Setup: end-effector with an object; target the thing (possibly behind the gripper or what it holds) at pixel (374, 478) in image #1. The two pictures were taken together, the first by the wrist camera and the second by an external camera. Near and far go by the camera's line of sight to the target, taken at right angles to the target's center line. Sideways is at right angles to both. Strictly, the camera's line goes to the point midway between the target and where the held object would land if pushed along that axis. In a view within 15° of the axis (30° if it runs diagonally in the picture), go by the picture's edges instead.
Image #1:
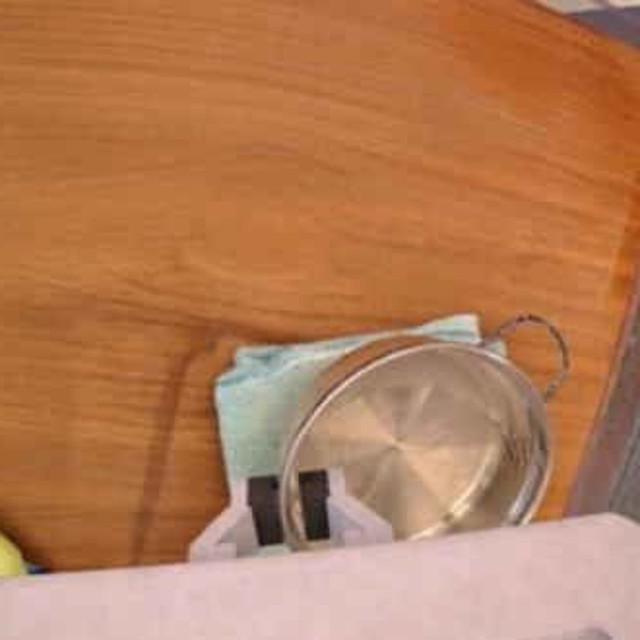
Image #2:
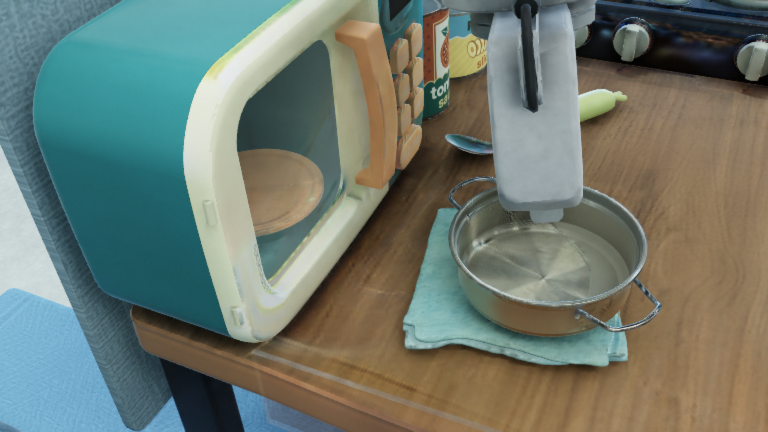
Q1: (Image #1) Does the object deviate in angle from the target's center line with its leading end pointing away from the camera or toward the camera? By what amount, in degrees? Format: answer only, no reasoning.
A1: Toward, 1°

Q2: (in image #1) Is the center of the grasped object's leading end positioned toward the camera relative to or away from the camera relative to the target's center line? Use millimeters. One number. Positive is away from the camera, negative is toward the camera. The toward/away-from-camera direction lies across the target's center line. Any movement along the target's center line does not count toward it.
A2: -9
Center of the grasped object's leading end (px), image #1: (395, 447)
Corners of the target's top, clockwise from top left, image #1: (216, 363), (508, 332), (487, 562), (249, 611)
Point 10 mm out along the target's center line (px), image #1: (382, 490)
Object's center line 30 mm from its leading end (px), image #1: (426, 486)
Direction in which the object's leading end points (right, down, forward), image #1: [-0.25, -0.46, 0.85]
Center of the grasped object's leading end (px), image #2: (542, 279)
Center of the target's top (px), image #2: (514, 274)
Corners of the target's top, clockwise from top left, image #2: (435, 204), (614, 222), (617, 365), (399, 335)
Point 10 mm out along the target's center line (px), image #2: (516, 261)
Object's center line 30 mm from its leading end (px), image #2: (546, 236)
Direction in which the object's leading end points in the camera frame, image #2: [0.07, 0.78, 0.62]
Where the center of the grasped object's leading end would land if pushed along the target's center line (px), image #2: (541, 286)
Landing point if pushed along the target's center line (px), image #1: (390, 441)

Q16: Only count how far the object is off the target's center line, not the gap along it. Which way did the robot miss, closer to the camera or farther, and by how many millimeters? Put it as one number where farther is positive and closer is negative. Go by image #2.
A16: -7 mm

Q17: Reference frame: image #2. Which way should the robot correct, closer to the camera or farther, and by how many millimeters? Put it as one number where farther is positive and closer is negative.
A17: +7 mm
